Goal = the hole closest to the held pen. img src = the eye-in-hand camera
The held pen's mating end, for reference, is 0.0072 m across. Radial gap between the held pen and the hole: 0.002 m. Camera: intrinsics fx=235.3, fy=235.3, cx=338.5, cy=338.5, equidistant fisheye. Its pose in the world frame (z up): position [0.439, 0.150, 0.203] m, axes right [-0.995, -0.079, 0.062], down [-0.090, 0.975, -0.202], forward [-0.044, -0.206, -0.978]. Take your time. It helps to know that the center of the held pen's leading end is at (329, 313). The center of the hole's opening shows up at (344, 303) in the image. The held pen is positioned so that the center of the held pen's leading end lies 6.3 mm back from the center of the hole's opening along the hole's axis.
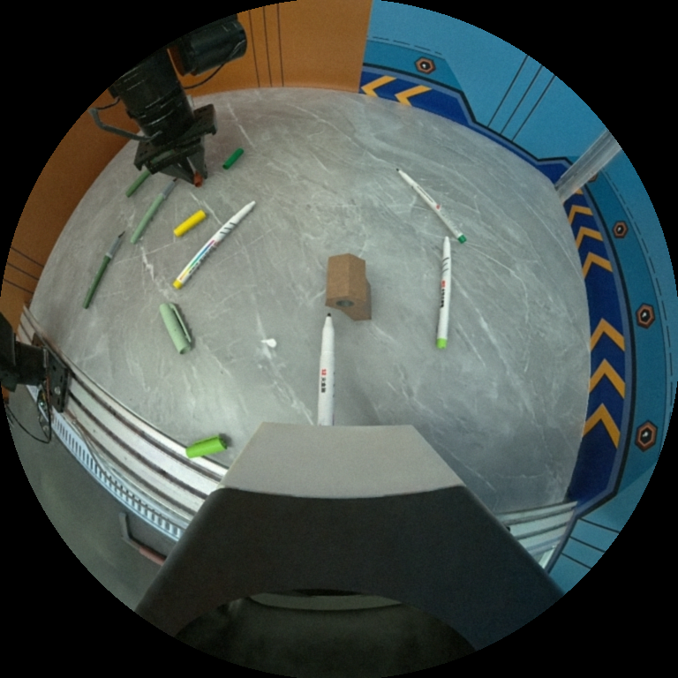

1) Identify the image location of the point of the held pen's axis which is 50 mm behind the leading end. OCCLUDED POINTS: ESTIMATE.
(326, 381)
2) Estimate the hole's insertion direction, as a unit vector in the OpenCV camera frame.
[0.02, -0.98, 0.20]
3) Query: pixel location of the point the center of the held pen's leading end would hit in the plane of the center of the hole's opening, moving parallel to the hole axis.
(329, 304)
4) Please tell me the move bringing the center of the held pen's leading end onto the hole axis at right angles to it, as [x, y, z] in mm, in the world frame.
[-10.9, -0.6, 3.9]
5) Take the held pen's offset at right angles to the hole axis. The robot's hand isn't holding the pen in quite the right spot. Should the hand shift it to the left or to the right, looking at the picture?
It should shift it to the right.
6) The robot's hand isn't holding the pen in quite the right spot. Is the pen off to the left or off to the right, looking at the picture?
It's off to the left.
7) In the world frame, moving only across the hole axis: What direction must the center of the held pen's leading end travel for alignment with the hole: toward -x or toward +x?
-x
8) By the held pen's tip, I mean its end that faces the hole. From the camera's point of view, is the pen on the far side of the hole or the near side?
The far side
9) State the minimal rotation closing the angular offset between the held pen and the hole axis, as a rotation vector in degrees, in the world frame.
[-11, -1, 0]
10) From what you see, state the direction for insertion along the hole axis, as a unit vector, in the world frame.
[0.05, -1.00, 0.00]
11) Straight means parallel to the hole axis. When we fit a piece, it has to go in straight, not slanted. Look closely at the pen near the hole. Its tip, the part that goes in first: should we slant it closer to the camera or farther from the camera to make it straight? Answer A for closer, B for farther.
A
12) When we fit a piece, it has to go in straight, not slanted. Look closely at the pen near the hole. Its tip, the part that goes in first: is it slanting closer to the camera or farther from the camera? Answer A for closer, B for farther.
B
